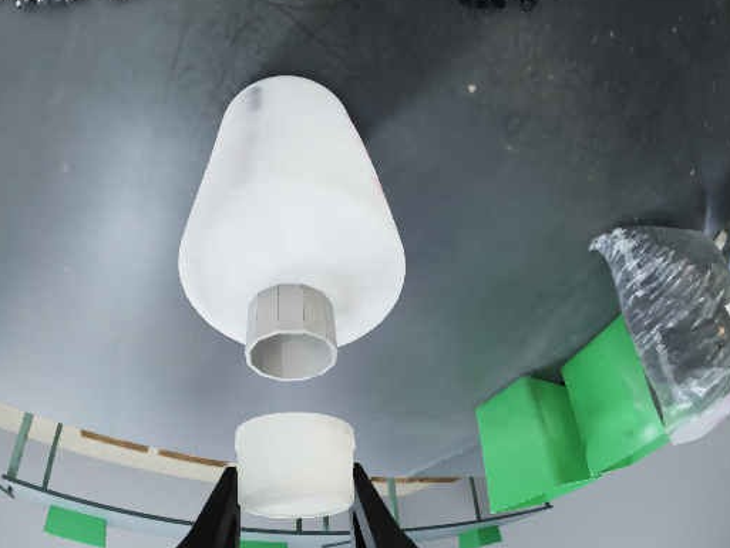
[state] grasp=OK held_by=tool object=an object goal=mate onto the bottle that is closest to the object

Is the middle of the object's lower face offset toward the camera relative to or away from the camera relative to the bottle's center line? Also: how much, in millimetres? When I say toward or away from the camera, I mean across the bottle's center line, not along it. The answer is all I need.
away, 13 mm
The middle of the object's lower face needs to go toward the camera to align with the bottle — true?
yes
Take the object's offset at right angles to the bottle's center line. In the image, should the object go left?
Yes
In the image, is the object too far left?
No
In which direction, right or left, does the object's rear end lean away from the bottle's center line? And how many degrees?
right, 1°
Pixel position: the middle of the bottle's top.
(291, 357)
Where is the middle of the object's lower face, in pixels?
(295, 435)
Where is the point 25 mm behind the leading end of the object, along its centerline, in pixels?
(297, 506)
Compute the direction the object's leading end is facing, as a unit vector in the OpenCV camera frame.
[-0.02, -0.71, 0.71]
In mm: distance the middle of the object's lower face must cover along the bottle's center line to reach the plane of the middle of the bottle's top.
24 mm
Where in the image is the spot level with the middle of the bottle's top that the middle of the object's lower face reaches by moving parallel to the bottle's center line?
(293, 376)
